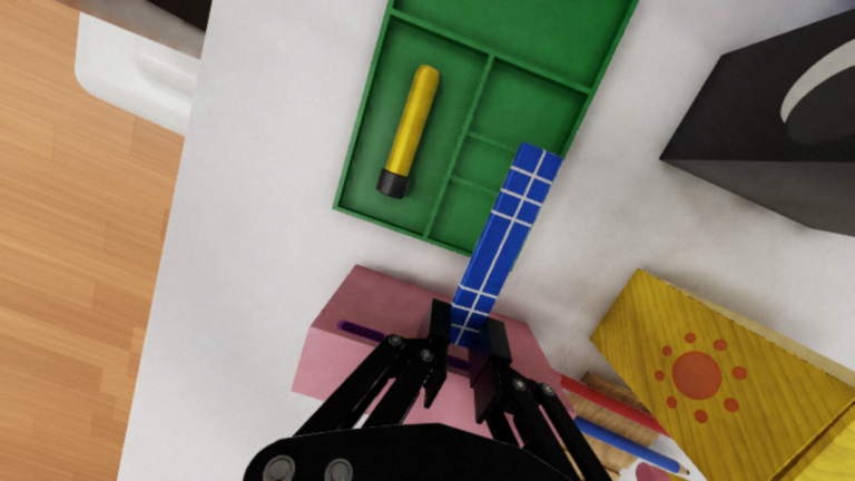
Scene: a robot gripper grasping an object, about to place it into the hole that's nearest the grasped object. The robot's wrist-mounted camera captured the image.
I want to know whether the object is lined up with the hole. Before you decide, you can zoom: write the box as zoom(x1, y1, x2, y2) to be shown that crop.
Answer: zoom(340, 210, 560, 430)
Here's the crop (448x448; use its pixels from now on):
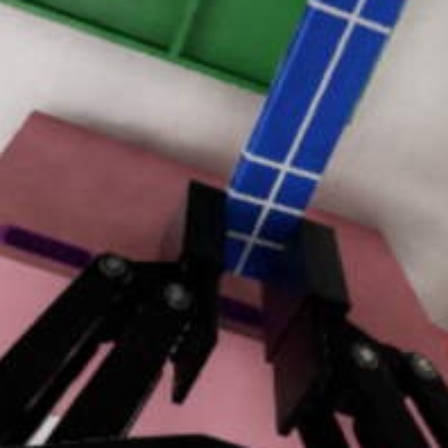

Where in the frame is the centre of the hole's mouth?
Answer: [221, 305]

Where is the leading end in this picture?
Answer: [232, 272]

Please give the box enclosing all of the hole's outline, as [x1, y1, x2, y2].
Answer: [180, 285, 263, 326]

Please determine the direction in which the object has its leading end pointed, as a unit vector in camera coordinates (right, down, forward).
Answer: [-0.35, 0.90, 0.25]

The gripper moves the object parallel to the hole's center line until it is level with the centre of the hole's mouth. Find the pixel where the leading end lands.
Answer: [213, 315]

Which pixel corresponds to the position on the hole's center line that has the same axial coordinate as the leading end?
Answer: [241, 263]

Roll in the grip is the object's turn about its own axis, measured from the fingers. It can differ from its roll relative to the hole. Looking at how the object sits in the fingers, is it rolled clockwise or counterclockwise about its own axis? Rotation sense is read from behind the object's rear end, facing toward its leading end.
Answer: Counterclockwise

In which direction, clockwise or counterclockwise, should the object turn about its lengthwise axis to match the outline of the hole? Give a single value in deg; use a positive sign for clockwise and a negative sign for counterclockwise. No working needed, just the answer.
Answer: +8

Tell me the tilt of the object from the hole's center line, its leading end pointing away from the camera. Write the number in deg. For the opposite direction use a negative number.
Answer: -1

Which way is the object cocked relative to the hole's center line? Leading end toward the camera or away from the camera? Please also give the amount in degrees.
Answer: Toward, 1°

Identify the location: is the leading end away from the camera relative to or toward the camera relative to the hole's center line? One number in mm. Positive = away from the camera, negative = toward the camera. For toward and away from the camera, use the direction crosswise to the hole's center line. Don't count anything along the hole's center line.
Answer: -4

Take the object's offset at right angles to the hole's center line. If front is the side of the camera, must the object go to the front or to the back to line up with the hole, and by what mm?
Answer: To the back, 4 mm.
